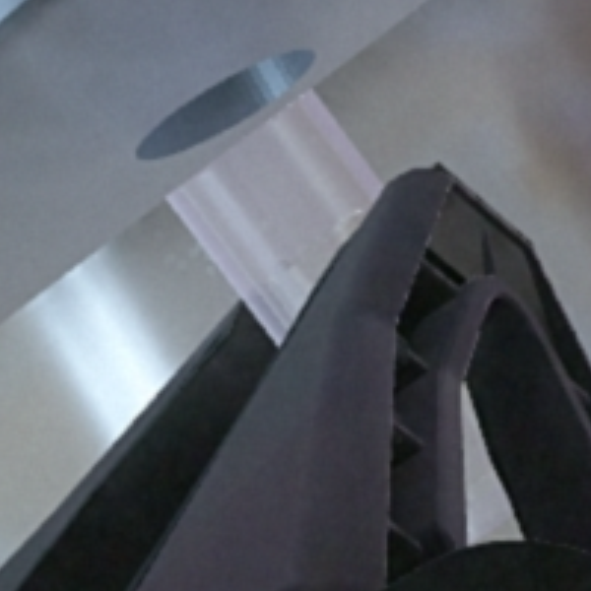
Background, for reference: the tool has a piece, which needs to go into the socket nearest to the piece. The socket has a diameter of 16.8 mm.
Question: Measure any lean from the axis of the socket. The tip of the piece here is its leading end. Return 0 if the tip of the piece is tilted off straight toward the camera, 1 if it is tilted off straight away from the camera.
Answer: 0
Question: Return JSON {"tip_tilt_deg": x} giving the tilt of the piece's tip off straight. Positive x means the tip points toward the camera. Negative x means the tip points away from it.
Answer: {"tip_tilt_deg": 11.7}
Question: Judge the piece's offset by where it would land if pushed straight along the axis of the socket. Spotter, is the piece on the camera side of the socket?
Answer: No
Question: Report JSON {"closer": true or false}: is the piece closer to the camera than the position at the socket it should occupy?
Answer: {"closer": false}
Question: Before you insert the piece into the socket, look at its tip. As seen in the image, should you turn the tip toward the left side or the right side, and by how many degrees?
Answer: The right side, 6.3 degrees
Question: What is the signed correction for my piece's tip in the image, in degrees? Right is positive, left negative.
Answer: 6.3°
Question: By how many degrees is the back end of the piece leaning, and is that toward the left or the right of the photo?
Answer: 6.3°, toward the right.
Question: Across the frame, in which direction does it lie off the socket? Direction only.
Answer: left
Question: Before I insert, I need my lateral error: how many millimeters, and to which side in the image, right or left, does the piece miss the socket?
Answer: 0.7 mm, left
